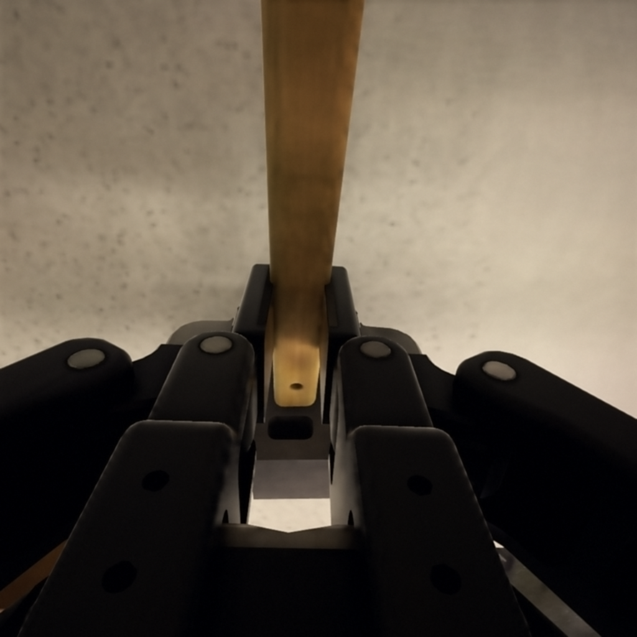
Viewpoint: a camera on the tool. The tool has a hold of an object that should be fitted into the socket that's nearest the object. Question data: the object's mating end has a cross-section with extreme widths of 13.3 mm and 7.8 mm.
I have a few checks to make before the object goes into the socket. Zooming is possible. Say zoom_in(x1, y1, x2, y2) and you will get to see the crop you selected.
zoom_in(190, 290, 400, 500)
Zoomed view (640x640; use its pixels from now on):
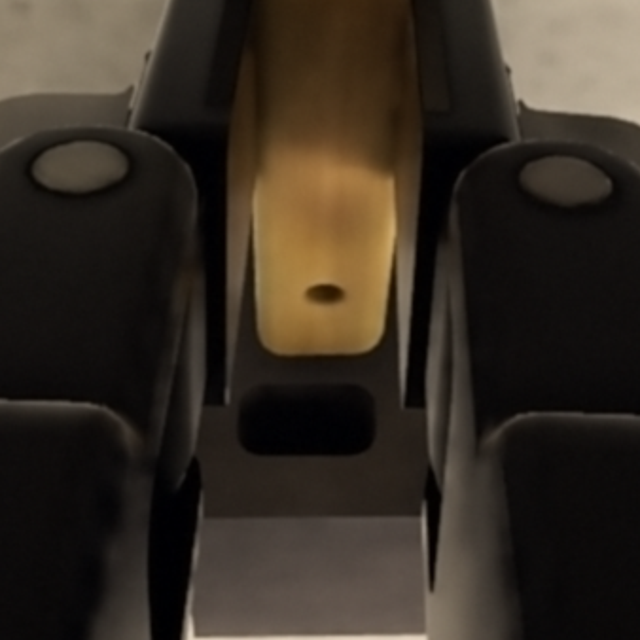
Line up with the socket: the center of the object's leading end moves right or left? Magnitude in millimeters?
left, 1 mm
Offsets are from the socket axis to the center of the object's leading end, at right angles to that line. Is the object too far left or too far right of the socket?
right
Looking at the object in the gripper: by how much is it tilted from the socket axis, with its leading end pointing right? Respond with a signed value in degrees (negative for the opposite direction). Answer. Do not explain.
-1
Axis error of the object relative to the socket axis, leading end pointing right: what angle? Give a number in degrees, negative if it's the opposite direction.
-1
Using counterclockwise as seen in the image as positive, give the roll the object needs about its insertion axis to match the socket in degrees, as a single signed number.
-2
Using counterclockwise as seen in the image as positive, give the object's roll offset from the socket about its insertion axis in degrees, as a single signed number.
2
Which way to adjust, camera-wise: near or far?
Near.
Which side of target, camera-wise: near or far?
Far.
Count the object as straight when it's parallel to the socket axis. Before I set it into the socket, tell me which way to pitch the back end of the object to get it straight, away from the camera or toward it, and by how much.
Away from the camera by 7°
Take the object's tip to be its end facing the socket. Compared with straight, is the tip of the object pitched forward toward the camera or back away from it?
The tip is pitched back away from the camera.
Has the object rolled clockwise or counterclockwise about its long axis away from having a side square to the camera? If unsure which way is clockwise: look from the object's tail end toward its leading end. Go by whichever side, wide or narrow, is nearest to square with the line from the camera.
counterclockwise
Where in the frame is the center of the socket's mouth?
(307, 418)
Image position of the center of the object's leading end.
(319, 330)
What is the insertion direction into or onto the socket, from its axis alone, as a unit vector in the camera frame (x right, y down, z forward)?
[-0.04, 0.76, 0.65]
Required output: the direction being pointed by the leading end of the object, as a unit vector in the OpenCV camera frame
[-0.06, 0.66, 0.75]
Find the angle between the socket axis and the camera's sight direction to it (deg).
35°
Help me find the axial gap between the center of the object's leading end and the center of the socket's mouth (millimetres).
6 mm
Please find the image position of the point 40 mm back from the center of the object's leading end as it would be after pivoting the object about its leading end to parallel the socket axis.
(324, 37)
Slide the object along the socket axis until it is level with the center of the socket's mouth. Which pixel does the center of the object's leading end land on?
(319, 364)
